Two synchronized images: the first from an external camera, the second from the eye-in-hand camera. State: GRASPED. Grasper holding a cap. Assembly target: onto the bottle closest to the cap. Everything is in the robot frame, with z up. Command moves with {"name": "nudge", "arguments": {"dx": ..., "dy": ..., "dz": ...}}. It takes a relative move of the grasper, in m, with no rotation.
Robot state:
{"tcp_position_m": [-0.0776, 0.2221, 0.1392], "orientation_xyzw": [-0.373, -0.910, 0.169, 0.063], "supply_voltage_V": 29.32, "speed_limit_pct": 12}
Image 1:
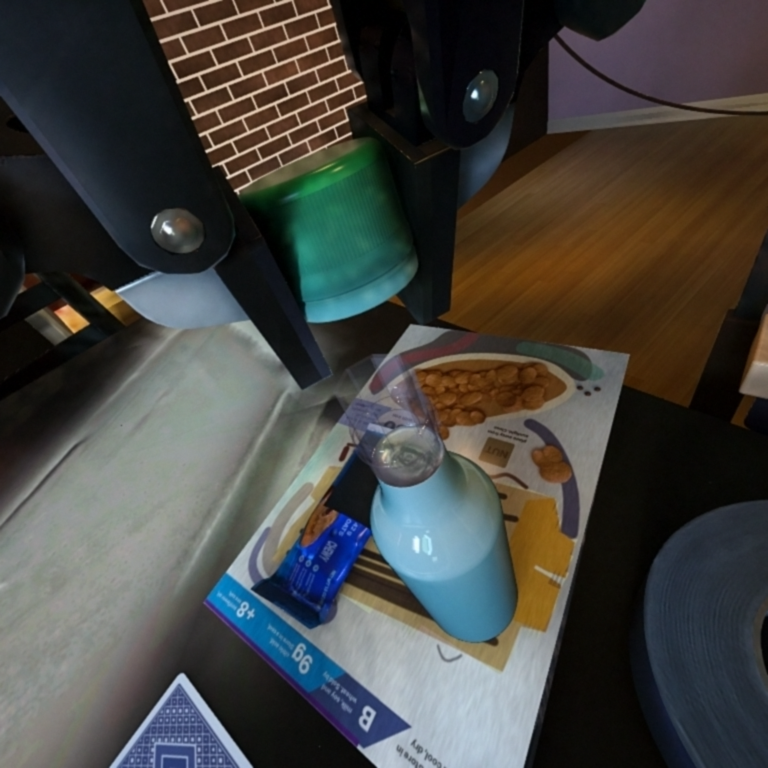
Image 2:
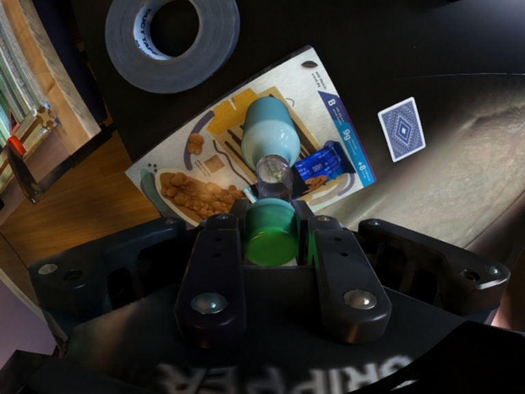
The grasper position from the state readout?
[-0.0776, 0.2221, 0.1392]
